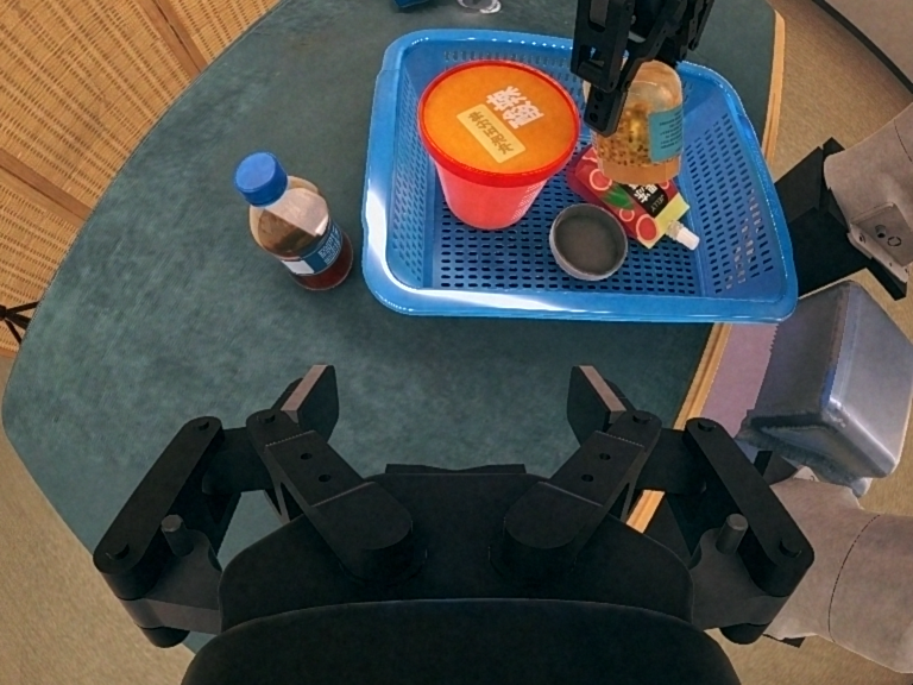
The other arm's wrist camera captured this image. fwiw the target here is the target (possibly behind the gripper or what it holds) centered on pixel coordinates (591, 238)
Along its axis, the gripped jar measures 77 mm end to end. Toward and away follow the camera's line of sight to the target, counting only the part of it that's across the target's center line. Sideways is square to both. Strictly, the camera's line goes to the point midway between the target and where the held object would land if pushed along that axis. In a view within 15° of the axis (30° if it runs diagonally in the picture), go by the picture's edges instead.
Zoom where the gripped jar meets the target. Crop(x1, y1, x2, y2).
crop(460, 60, 760, 360)
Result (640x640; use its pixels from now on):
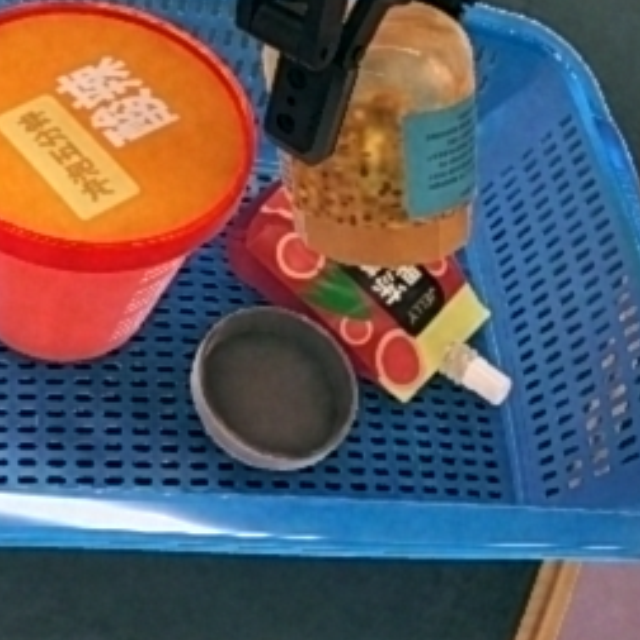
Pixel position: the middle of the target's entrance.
(279, 380)
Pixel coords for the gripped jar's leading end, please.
(383, 223)
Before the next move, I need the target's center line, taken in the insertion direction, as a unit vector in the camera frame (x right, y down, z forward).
[-0.01, 0.18, 0.98]
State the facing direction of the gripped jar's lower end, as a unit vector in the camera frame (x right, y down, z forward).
[0.29, 0.63, 0.72]
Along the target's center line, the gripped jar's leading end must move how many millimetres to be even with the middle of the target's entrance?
80 mm
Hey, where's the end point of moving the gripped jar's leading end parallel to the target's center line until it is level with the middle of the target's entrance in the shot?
(311, 326)
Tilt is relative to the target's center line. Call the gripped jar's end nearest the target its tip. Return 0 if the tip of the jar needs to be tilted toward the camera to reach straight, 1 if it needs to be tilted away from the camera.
1
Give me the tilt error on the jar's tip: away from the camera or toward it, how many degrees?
Toward the camera, 14°
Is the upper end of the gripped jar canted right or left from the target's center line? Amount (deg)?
32° left
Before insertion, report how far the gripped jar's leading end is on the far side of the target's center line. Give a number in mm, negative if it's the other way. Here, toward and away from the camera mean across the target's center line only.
31
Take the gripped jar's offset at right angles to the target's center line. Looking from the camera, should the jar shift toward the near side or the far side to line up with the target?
Near side
